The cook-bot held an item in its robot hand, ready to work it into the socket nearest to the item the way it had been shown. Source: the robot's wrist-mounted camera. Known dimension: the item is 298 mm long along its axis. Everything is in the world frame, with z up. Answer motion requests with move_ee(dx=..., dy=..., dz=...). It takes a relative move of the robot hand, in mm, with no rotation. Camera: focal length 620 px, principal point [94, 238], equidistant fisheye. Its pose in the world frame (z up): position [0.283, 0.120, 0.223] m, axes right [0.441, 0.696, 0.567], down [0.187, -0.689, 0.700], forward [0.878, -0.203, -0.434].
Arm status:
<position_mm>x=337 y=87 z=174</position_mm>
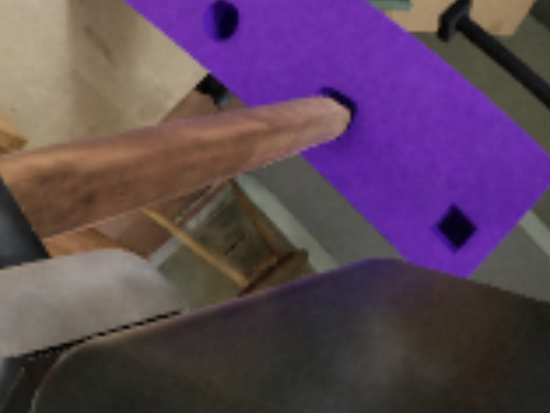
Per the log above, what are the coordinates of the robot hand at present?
x=337 y=87 z=174
